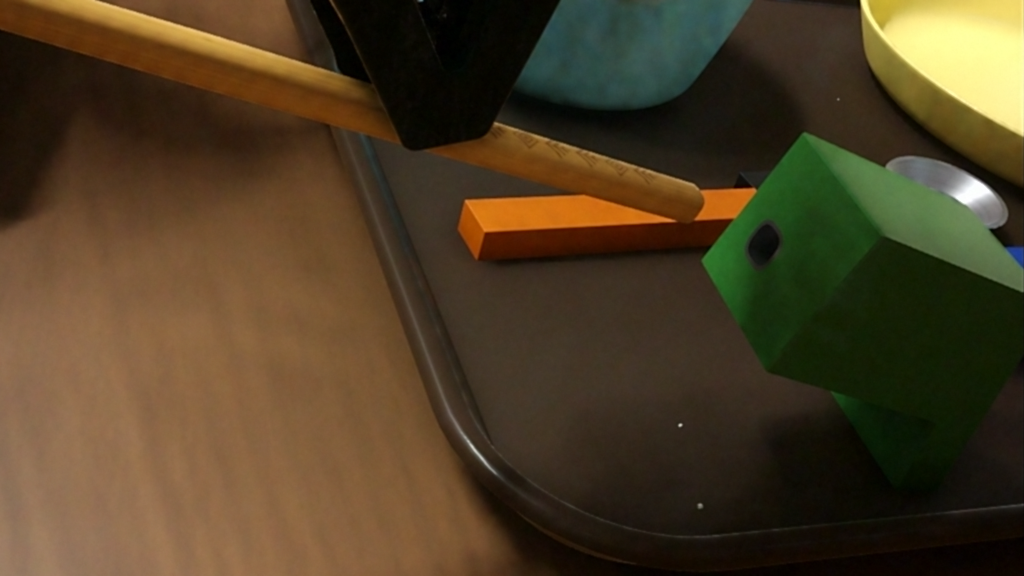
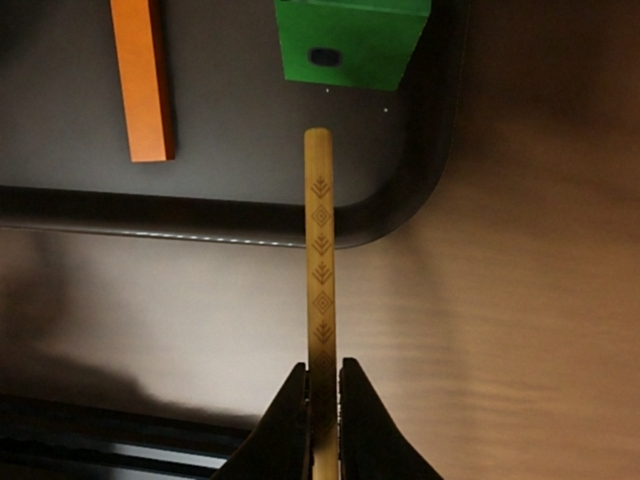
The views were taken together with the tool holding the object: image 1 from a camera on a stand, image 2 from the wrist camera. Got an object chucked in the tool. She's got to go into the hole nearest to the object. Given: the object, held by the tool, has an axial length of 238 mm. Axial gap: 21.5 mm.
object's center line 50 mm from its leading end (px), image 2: (321, 330)
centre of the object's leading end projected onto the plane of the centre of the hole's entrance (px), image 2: (326, 51)
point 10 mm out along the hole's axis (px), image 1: (727, 231)
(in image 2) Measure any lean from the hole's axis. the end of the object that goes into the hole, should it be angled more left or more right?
right
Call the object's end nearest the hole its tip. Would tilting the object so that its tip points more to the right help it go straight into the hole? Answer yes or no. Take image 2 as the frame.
yes
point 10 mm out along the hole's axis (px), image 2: (321, 93)
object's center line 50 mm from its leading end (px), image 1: (482, 142)
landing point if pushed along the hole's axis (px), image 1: (772, 235)
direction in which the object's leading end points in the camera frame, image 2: [-0.02, -1.00, 0.09]
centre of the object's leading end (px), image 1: (692, 204)
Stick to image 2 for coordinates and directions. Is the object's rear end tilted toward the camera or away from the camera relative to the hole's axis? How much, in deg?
0 degrees
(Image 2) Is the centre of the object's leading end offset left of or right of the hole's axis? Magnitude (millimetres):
0 mm
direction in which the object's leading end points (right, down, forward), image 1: [0.79, 0.17, 0.59]
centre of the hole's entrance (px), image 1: (763, 245)
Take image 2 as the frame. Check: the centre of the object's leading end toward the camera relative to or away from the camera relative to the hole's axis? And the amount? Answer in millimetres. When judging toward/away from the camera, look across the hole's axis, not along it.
toward, 3 mm
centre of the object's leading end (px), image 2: (318, 131)
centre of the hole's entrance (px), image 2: (325, 57)
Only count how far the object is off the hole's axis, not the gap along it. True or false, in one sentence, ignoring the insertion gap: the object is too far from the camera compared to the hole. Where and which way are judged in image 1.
False, it is not too far from the camera.
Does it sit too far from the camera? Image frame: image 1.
No.
